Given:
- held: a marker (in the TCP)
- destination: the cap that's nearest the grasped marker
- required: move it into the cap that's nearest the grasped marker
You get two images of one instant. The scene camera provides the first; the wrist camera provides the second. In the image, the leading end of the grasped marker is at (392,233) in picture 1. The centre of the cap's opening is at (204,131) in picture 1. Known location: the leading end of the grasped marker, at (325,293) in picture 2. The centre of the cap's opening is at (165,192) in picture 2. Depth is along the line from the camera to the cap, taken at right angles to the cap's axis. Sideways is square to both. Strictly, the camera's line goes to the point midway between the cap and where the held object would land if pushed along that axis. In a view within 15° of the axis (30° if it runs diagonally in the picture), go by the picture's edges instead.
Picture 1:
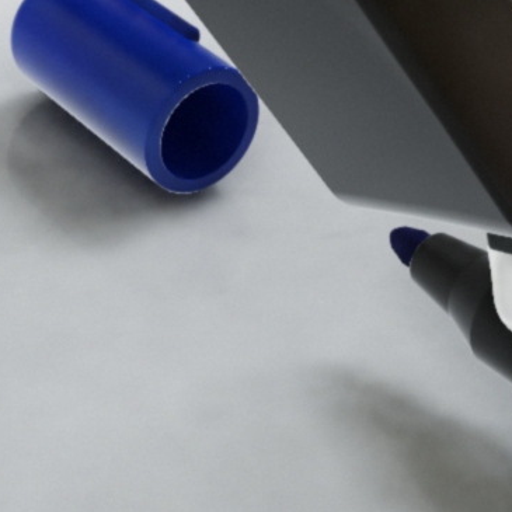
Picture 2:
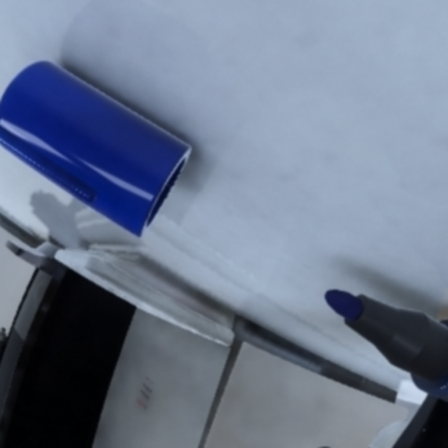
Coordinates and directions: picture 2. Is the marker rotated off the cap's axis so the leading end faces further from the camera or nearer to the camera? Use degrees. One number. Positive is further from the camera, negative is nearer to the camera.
0
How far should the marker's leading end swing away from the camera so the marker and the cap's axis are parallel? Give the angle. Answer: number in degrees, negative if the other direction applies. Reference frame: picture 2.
0
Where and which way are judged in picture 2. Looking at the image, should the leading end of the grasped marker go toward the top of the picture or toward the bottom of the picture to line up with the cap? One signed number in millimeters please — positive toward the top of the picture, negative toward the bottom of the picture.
1.7
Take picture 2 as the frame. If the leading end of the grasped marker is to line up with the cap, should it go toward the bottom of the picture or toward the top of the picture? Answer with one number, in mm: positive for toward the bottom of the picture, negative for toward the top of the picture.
-1.7
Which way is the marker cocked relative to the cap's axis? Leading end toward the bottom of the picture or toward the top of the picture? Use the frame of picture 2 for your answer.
up
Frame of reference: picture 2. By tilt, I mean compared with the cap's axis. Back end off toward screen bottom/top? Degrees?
Toward screen bottom, 2°
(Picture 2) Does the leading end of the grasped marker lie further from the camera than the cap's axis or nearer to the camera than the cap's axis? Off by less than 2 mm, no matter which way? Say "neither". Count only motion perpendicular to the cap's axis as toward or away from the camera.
nearer
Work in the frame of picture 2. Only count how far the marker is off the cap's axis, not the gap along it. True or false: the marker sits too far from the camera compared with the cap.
False
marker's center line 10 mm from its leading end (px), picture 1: (449,270)
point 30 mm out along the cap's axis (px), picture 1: (353,241)
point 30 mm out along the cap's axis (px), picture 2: (307,273)
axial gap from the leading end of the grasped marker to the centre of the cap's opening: 33.9 mm
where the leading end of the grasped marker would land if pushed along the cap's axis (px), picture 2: (159,200)
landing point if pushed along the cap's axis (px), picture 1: (221,109)
